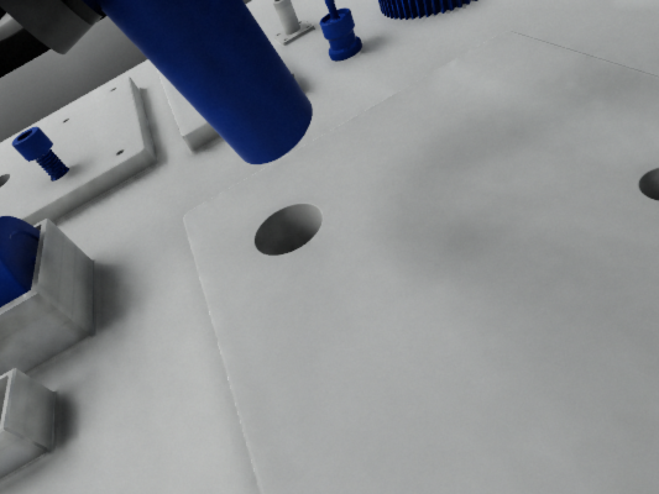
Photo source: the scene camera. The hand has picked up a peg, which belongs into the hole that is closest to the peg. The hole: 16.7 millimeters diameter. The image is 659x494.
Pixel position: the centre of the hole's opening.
(287, 228)

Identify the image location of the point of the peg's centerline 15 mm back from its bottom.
(223, 64)

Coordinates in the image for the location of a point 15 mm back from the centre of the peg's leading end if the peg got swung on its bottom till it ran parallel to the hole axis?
(235, 48)

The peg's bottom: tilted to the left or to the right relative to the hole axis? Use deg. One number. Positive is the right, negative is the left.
+11

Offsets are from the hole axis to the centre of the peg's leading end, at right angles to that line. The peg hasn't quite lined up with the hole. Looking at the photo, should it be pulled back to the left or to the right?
It should be pulled back to the left.

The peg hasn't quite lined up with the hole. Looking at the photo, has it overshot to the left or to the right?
It has overshot to the right.

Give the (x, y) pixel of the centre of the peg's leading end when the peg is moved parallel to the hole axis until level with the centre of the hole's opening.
(323, 228)

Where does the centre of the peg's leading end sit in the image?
(275, 130)

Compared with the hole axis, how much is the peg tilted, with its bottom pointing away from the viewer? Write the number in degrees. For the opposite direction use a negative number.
+9

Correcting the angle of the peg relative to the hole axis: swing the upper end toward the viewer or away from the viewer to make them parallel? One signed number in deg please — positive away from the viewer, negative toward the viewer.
+9

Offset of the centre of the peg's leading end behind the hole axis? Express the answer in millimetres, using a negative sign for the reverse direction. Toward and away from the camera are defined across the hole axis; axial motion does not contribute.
-6.6
